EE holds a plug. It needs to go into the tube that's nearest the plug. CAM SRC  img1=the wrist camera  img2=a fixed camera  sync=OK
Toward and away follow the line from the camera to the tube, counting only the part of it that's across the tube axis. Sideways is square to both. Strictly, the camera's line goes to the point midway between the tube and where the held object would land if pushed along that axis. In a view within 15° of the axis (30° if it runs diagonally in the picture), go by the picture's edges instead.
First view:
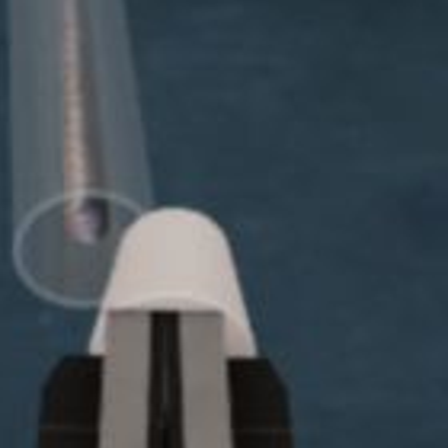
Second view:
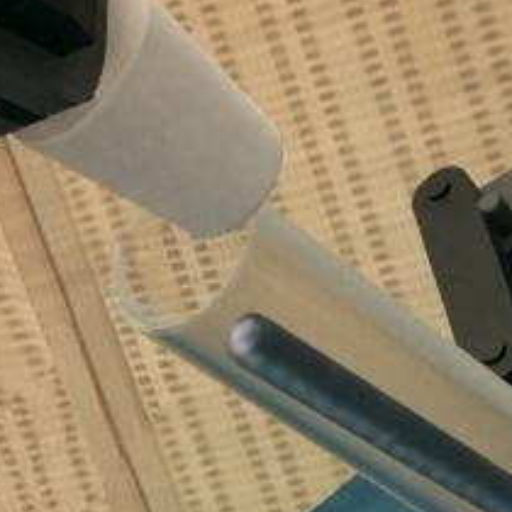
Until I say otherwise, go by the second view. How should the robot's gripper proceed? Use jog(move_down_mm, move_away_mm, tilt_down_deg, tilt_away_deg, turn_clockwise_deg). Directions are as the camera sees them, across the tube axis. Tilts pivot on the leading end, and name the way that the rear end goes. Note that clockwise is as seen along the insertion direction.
jog(10.0, 7.0, 0, -9, 0)

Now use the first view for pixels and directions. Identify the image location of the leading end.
x=174, y=253

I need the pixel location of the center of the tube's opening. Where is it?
x=87, y=252

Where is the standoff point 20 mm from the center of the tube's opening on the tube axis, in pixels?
x=96, y=345

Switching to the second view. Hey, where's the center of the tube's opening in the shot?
x=177, y=249

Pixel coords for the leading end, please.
x=235, y=181

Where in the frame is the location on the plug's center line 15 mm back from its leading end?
x=143, y=111

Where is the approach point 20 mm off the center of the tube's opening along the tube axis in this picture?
x=67, y=170

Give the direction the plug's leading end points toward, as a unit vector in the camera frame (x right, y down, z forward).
[0.67, 0.41, 0.62]

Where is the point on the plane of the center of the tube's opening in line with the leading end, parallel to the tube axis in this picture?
x=263, y=203

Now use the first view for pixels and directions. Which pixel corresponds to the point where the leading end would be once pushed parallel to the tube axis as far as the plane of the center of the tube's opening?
x=170, y=230

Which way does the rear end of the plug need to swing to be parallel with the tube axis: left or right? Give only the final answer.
right

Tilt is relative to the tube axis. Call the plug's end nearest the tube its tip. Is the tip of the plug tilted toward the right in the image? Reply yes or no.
yes
